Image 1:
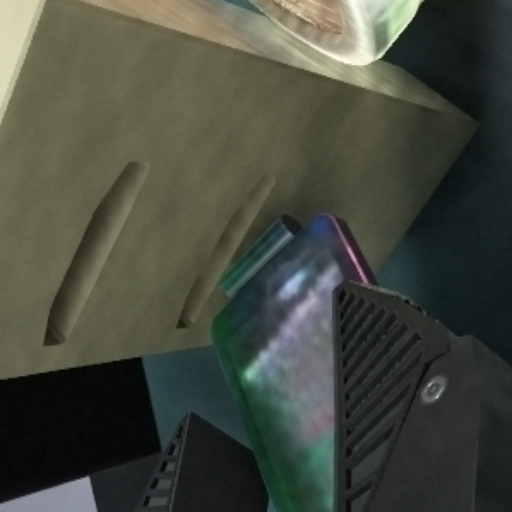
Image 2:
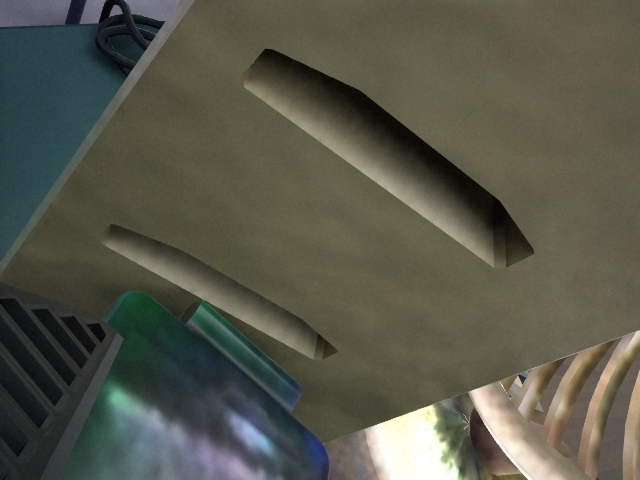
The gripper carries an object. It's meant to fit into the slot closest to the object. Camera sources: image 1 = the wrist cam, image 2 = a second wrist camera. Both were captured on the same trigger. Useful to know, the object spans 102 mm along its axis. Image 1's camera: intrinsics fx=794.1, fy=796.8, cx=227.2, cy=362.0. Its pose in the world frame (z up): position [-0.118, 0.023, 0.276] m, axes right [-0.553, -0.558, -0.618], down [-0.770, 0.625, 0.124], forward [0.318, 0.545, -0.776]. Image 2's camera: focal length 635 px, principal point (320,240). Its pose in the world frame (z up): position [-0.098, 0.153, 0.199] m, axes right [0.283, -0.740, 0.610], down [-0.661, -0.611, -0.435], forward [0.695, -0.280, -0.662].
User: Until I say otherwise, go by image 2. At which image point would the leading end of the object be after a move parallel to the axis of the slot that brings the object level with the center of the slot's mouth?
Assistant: (249,321)
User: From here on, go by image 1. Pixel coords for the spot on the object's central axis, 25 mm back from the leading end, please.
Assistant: (288,319)
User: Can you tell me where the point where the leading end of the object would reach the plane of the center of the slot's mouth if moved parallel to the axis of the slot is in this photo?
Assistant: (242,234)
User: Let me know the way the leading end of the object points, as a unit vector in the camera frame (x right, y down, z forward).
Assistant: [-0.30, -0.80, 0.52]
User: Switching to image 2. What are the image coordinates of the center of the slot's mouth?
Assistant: (229,296)
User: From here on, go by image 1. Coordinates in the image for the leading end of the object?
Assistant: (256,247)
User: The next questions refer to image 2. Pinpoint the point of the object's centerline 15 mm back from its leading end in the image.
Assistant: (223,399)
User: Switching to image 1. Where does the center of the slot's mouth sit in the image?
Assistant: (221,256)
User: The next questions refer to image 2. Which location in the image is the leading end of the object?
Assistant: (242,346)
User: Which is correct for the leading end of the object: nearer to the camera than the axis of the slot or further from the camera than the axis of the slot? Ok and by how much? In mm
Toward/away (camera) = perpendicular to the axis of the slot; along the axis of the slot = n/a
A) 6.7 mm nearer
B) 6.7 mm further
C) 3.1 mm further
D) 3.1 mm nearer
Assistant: B
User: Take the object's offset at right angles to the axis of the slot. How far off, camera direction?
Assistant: 6.7 mm too far from the camera.
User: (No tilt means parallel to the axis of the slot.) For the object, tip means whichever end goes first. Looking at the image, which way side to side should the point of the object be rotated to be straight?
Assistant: Left
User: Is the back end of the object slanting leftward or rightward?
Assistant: It slants leftward.
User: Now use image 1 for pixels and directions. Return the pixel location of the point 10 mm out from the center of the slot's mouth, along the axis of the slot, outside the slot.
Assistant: (244,279)
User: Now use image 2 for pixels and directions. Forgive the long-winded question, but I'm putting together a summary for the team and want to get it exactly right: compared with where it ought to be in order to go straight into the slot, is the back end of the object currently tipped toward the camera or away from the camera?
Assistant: Toward
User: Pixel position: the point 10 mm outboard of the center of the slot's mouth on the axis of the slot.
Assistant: (215,341)
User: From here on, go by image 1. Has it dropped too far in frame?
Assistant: No
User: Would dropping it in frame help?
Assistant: Yes
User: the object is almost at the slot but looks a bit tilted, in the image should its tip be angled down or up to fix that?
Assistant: its tip should be angled down.
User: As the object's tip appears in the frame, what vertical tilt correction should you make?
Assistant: Tip tilted down
